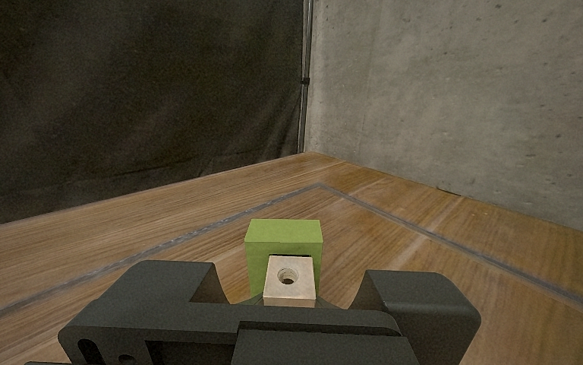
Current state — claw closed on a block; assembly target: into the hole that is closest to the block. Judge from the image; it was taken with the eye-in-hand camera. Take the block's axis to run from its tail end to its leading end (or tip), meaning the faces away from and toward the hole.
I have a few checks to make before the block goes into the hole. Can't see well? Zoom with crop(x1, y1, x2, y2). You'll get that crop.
crop(250, 200, 380, 330)
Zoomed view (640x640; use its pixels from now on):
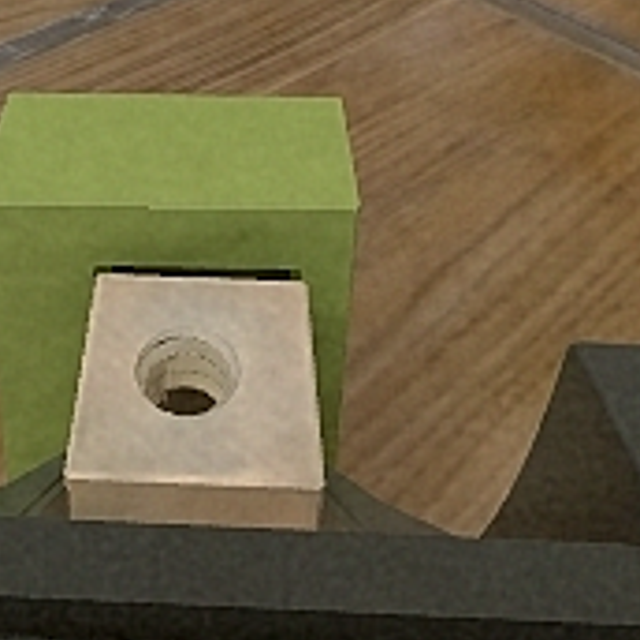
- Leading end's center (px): [196, 424]
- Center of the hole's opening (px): [197, 416]
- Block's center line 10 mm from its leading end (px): [194, 487]
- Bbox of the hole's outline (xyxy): [92, 265, 302, 545]
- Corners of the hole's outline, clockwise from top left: [92, 265], [302, 269], [287, 545], [109, 540]
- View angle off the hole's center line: 51.6°
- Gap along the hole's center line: 6 mm
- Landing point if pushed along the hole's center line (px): [197, 391]
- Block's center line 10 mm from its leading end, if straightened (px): [194, 486]
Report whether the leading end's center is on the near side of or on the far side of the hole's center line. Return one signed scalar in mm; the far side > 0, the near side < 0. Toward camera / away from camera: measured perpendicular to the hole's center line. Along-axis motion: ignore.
-6
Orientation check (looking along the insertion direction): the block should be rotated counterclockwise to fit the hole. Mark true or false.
True
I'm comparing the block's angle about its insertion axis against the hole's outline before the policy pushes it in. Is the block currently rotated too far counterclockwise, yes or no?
No.
